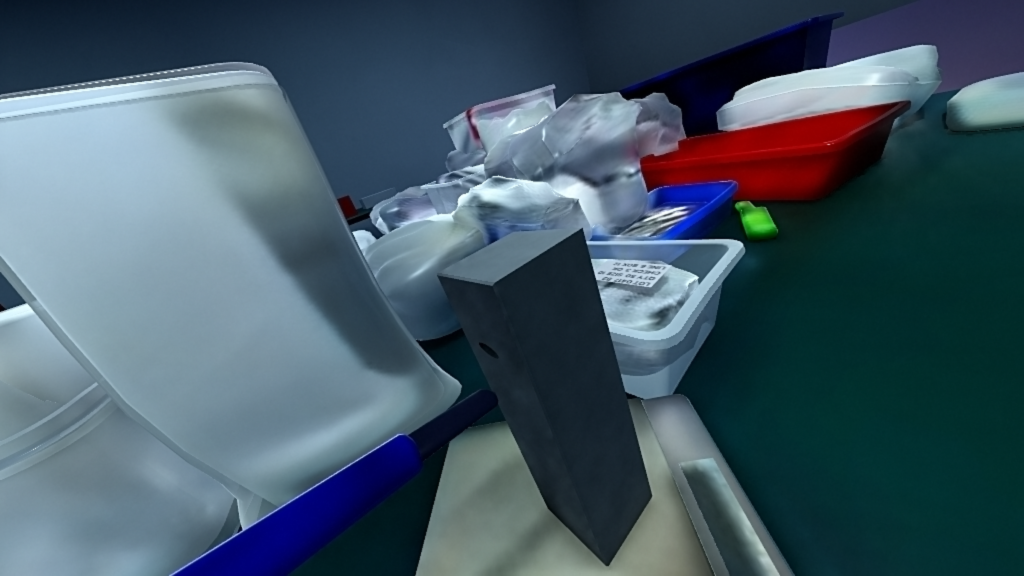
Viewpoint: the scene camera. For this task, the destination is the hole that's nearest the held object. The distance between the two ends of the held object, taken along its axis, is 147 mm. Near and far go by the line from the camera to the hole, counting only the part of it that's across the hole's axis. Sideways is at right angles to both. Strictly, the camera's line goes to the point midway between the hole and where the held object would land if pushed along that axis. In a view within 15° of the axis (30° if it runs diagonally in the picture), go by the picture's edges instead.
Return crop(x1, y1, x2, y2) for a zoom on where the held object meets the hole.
crop(340, 276, 640, 576)
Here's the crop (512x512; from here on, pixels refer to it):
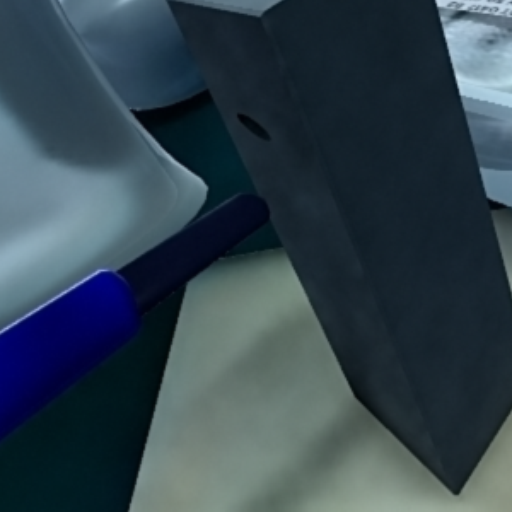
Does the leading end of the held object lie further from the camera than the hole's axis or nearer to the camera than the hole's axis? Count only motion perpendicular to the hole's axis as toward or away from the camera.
nearer
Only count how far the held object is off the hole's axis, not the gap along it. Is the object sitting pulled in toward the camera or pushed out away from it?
Pulled in toward the camera, 6.2 mm.
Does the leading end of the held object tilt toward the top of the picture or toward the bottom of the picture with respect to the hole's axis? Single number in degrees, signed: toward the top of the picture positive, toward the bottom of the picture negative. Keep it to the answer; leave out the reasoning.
-6
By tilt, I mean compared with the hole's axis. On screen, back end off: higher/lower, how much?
Higher, 6°
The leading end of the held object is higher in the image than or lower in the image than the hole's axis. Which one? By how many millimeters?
lower, 8.9 mm
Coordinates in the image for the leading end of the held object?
[265, 198]
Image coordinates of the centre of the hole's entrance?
[253, 126]
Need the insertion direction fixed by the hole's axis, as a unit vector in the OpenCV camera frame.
[0.73, -0.48, 0.48]
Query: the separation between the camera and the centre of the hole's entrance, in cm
8.1 cm
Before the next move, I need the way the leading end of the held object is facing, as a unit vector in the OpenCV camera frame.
[0.76, -0.36, 0.54]
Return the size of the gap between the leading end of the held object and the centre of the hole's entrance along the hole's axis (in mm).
6.8 mm
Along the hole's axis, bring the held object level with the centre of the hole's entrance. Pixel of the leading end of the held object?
[301, 167]
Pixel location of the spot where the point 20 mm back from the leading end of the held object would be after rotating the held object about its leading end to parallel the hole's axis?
[132, 311]
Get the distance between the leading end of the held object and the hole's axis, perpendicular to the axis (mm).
10.8 mm
